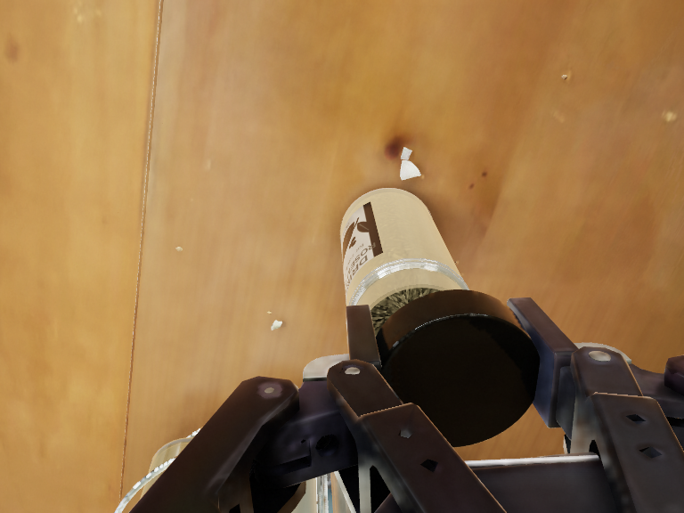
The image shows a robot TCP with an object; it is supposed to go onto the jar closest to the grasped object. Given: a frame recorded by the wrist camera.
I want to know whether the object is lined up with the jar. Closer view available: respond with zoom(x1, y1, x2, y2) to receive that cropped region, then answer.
zoom(270, 190, 560, 480)
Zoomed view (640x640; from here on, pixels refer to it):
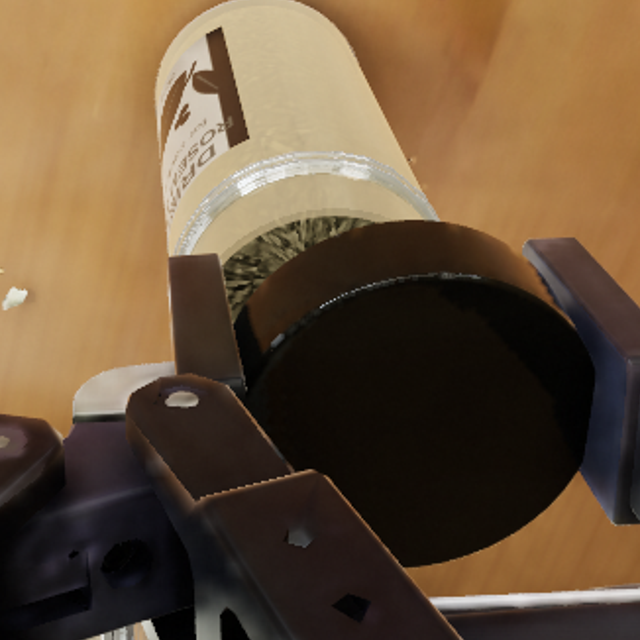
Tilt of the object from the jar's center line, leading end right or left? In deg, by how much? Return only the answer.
left, 0.9°
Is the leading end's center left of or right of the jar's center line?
right
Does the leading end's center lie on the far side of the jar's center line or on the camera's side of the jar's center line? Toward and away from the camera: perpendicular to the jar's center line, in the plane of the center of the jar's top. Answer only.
camera's side
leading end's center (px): (392,370)
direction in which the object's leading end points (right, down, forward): [-0.06, -0.44, 0.89]
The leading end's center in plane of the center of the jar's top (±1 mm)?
no
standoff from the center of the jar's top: 18.2 mm
